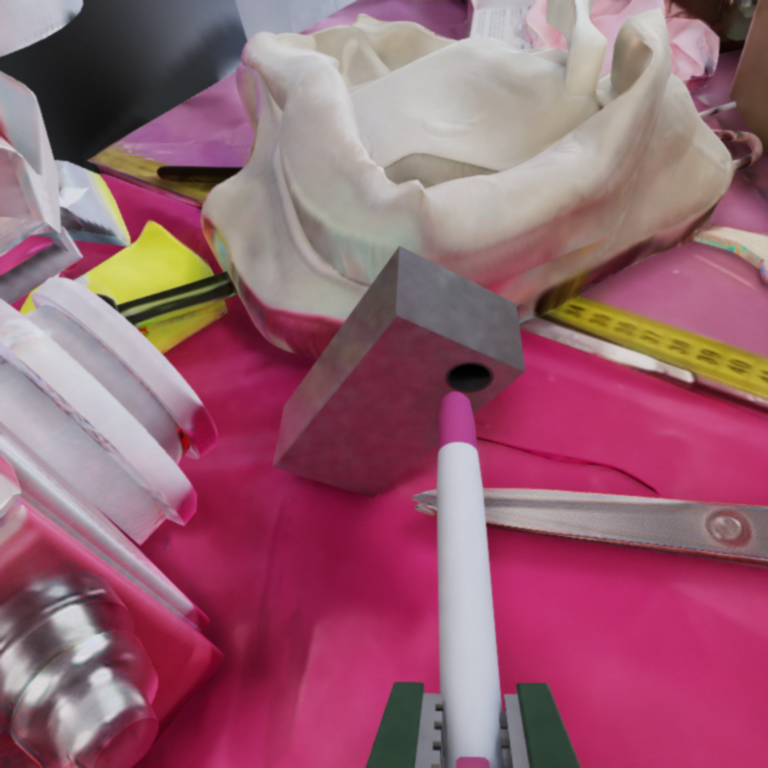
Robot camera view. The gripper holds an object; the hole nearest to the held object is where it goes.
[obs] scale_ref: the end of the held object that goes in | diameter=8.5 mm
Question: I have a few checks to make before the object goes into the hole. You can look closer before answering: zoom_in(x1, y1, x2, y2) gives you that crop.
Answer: zoom_in(340, 300, 580, 540)
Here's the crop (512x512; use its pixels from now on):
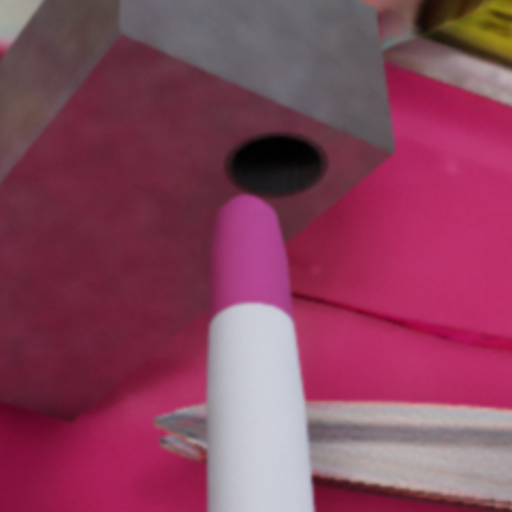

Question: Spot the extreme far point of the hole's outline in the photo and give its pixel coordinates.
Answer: (276, 193)

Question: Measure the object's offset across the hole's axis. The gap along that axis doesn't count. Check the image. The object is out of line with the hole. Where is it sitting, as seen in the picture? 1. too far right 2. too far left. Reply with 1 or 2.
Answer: 2

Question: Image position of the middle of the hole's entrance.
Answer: (276, 165)

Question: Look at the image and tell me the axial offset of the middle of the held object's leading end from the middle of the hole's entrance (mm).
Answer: 7.3 mm

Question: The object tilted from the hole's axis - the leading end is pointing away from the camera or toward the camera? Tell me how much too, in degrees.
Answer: Away, 7 degrees

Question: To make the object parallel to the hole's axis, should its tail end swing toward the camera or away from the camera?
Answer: Away

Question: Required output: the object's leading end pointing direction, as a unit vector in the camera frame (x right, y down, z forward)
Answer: [0.05, -0.70, 0.72]

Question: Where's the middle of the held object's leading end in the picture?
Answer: (245, 207)

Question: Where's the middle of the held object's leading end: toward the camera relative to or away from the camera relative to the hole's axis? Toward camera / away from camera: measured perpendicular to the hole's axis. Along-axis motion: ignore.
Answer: Toward

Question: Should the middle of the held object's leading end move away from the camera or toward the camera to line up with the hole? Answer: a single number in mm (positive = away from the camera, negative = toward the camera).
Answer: +1.9

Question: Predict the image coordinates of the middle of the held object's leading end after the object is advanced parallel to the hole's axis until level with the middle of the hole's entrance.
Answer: (243, 156)

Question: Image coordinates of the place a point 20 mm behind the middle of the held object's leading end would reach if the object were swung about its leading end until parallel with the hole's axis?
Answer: (250, 368)

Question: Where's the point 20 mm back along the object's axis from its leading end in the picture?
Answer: (252, 354)

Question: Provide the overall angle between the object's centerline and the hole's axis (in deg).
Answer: 7 degrees
